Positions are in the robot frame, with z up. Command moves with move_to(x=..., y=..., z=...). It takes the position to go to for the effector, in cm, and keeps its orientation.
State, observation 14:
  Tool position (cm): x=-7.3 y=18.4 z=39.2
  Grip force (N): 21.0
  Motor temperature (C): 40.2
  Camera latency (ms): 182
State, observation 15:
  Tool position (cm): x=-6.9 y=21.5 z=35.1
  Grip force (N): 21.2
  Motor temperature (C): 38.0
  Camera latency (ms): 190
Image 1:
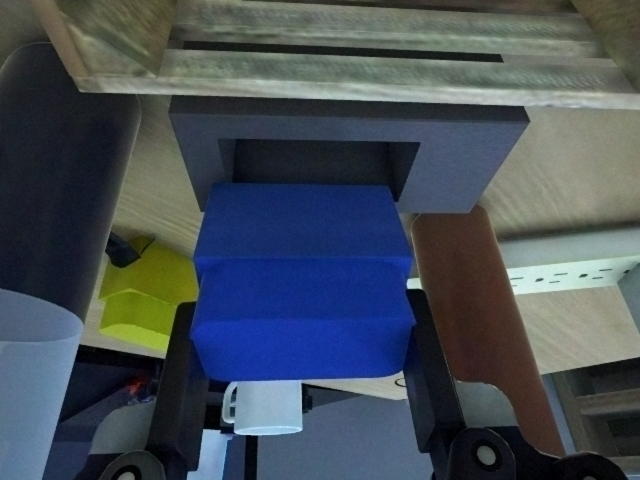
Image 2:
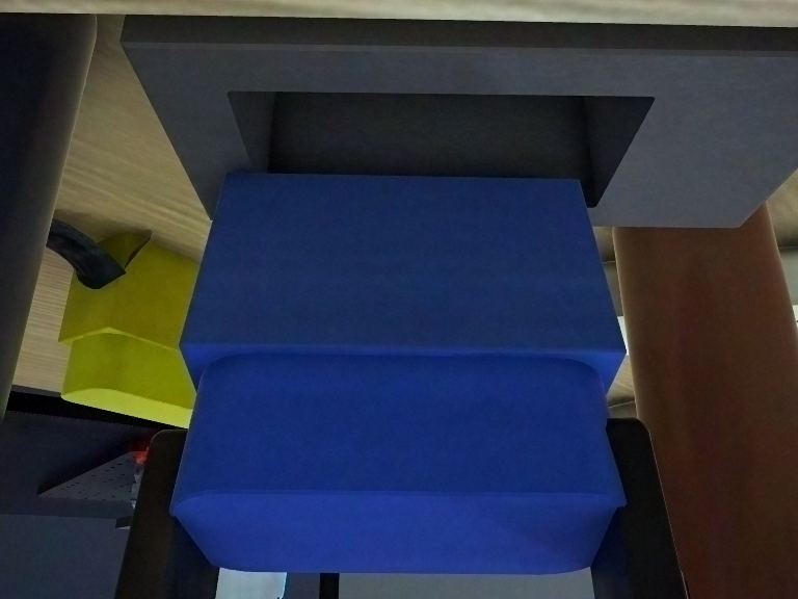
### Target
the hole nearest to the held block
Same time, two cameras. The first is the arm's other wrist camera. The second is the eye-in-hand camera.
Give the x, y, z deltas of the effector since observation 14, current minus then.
x=0.4 y=3.1 z=-4.1

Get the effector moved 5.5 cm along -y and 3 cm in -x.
move_to(x=-9.9, y=16.0, z=35.1)

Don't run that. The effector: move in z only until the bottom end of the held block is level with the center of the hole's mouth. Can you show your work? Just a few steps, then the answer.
Now at x=-6.9 y=21.5 z=35.1
Move by x=0.0 y=0.0 z=-0.6
x: -6.9 + 0.0 = -6.9
y: 21.5 + 0.0 = 21.5
z: 35.1 - 0.6 = 34.5
Answer: move_to(x=-6.9, y=21.5, z=34.5)
